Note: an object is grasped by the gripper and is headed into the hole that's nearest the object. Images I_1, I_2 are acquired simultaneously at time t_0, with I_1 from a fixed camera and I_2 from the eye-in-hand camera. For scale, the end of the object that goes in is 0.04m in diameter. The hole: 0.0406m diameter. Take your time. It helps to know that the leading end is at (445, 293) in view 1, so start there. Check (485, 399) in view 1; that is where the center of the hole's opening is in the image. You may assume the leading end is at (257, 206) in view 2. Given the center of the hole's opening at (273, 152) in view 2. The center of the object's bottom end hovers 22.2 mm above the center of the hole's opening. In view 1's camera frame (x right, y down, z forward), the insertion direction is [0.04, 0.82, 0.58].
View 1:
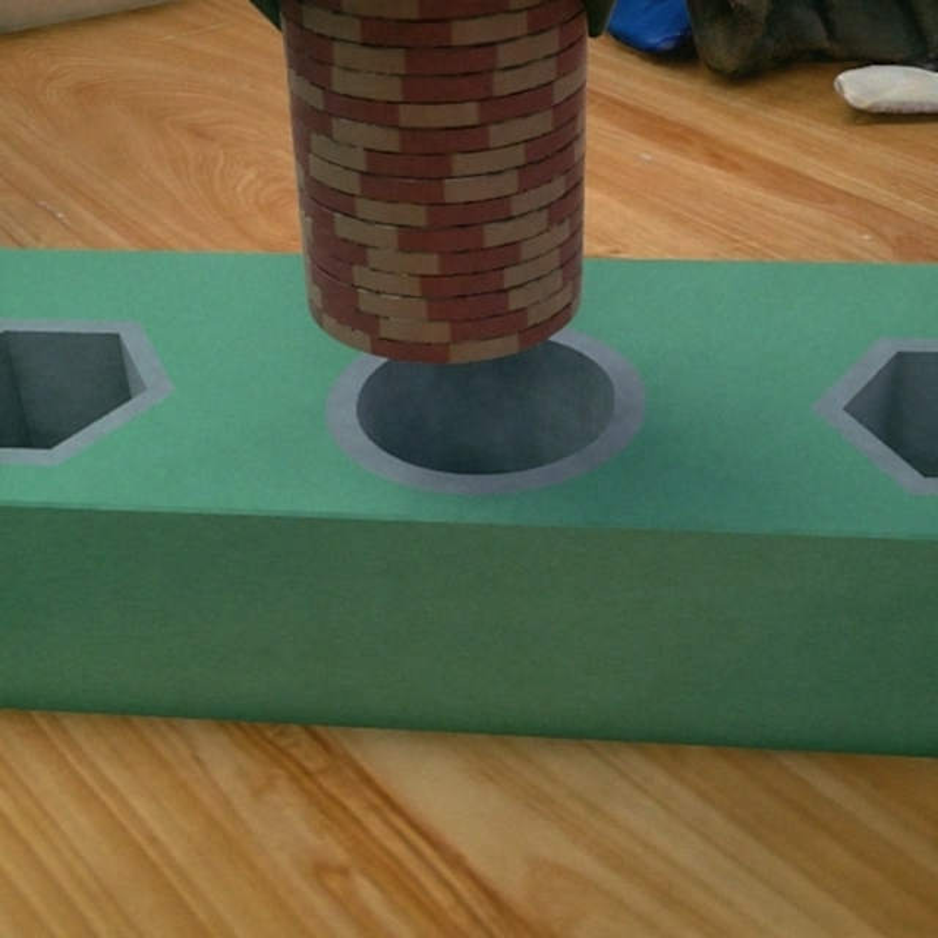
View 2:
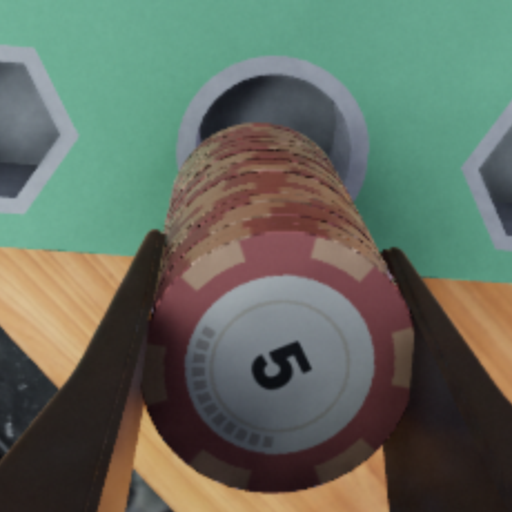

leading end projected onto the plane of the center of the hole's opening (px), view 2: (254, 177)
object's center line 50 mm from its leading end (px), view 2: (272, 311)
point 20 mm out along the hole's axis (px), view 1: (480, 284)
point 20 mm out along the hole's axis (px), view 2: (278, 175)
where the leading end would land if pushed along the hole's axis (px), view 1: (452, 423)
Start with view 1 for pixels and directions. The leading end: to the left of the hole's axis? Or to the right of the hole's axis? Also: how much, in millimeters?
left, 5.2 mm
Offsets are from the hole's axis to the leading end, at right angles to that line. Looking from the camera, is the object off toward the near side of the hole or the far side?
Near side
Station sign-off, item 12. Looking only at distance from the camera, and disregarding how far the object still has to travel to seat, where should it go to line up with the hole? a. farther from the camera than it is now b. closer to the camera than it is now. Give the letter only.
a
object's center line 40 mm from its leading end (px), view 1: (435, 17)
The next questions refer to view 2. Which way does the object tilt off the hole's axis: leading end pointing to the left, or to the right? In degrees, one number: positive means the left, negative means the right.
+1
